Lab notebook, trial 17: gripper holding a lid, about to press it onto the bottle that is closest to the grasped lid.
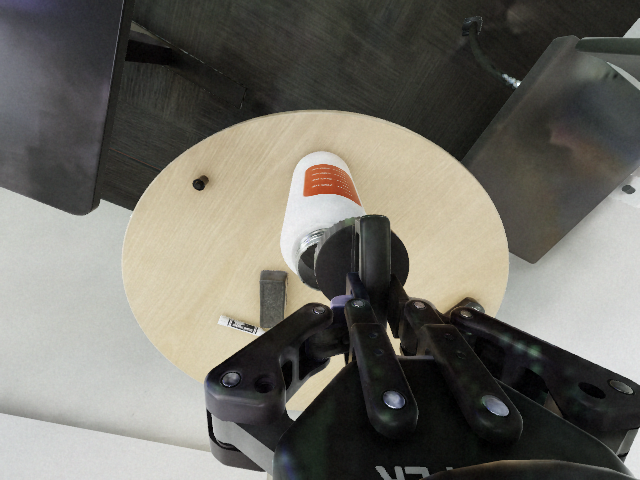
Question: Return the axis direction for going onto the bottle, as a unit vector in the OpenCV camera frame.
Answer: [-0.02, -0.51, 0.86]
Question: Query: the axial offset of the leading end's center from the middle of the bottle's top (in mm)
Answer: 14 mm
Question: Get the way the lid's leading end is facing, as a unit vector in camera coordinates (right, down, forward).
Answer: [-0.02, -0.29, 0.96]
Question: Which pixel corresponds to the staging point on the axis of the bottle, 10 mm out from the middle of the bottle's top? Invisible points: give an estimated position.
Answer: (329,274)
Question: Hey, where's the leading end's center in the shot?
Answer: (357,258)
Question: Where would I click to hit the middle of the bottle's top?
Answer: (328,267)
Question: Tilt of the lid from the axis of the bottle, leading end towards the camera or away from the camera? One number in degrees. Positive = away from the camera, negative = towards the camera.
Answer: +14
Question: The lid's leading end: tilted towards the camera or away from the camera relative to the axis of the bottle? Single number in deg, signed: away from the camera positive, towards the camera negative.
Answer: +14
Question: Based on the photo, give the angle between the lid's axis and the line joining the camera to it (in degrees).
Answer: 23°
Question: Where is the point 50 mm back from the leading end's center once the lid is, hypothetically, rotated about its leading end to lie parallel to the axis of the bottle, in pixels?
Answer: (368,304)
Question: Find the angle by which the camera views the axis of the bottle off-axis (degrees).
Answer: 37°
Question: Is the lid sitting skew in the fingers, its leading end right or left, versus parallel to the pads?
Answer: left
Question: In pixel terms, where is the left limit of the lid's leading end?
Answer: (314,266)
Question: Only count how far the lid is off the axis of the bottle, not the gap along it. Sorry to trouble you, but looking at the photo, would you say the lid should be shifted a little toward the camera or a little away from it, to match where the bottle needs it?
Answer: away
